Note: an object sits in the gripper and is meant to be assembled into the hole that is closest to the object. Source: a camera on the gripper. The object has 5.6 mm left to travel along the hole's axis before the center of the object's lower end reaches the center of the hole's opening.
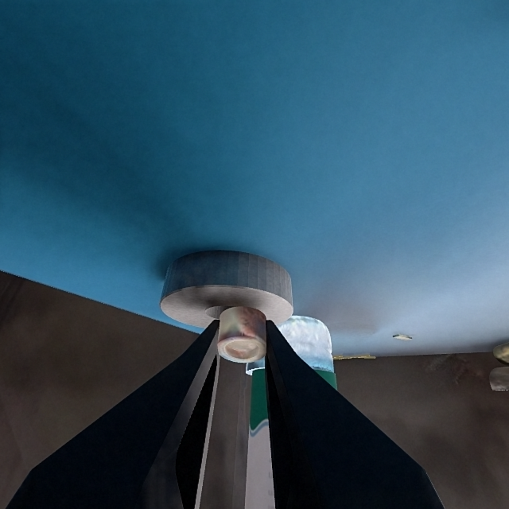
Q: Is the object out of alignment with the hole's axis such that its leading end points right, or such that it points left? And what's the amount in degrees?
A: right, 1°

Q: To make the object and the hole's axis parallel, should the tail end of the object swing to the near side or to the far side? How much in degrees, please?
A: far side, 14°

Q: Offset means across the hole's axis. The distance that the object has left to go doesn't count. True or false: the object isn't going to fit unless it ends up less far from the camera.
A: False

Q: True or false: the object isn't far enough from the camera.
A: True

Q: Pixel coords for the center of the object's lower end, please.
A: (243, 319)

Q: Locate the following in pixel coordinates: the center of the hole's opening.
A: (227, 313)

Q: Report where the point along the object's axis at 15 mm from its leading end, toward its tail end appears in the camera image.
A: (241, 350)

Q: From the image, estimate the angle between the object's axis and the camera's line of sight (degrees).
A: 59°

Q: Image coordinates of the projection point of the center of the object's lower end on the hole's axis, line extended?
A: (226, 324)

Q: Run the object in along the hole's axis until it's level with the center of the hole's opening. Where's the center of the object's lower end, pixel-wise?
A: (243, 308)

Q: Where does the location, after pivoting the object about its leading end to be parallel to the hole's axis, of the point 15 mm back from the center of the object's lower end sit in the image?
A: (241, 353)

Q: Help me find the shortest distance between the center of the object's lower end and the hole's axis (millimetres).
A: 12 mm

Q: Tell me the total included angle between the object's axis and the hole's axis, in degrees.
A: 14°
